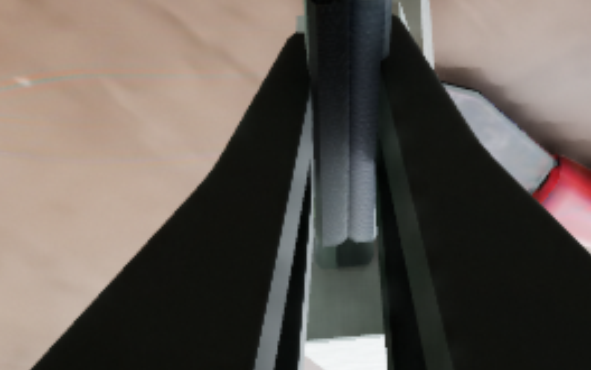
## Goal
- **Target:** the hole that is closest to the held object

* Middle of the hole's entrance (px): [343, 224]
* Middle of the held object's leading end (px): [343, 202]
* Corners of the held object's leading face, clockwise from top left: [310, 166], [369, 160], [379, 239], [316, 247]
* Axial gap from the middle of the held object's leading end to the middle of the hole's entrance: 20.5 mm
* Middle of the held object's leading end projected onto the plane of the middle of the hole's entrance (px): [368, 239]
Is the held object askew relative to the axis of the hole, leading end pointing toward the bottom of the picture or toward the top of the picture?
Down
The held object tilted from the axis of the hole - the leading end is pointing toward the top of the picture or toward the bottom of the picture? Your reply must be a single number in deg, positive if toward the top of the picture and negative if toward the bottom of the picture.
-7
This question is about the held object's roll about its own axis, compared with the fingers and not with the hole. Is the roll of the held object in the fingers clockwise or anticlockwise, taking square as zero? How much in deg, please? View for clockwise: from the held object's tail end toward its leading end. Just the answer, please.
Anticlockwise, 6°
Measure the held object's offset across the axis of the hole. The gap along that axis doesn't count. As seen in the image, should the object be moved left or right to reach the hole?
Left
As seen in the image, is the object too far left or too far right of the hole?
Too far right
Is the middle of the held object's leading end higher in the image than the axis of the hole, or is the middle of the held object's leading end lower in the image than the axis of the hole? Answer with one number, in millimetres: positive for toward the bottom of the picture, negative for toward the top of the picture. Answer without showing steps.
2.5
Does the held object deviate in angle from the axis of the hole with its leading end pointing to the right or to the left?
Left
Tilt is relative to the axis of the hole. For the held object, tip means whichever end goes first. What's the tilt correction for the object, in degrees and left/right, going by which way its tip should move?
12° right
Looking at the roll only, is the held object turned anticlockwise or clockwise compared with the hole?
Anticlockwise
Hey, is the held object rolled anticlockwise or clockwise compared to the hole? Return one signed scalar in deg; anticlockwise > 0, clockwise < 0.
5
